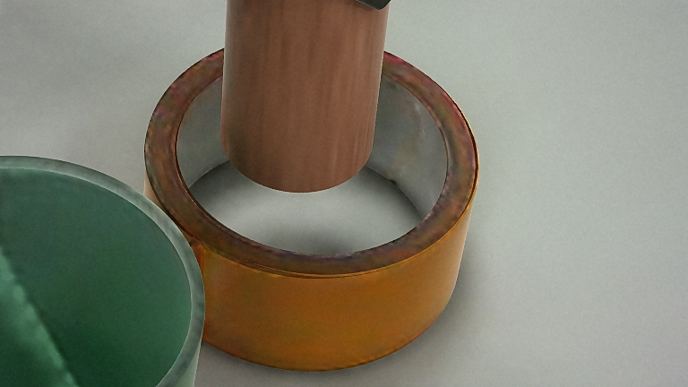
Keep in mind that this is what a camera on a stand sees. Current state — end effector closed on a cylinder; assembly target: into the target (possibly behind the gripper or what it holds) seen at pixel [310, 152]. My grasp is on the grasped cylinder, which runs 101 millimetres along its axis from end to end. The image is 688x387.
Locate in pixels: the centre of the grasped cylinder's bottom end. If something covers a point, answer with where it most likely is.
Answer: (296, 137)
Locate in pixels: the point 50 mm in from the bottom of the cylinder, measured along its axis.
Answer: (307, 9)
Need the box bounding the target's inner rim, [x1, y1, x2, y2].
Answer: [175, 56, 446, 255]
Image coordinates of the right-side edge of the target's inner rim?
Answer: (448, 168)
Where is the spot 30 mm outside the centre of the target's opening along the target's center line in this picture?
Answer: (320, 77)
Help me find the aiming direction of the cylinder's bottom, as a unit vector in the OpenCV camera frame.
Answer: [-0.07, 0.67, 0.74]
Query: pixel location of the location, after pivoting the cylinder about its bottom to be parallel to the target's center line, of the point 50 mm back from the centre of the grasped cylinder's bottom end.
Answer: (311, 8)
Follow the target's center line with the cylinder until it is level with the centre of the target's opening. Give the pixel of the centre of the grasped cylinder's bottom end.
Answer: (295, 144)
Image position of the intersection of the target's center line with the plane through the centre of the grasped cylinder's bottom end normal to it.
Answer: (311, 145)
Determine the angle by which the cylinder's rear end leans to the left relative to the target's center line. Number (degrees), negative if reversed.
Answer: 1
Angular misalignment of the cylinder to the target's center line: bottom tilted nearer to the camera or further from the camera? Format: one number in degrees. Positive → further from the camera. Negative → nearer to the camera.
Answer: 1
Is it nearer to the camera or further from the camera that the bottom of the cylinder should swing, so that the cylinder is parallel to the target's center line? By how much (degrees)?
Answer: Nearer, 1°
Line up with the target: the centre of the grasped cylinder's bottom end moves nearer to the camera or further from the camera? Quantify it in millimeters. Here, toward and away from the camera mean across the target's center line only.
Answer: Nearer, 2.2 mm
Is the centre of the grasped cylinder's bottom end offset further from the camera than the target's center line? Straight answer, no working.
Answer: Yes
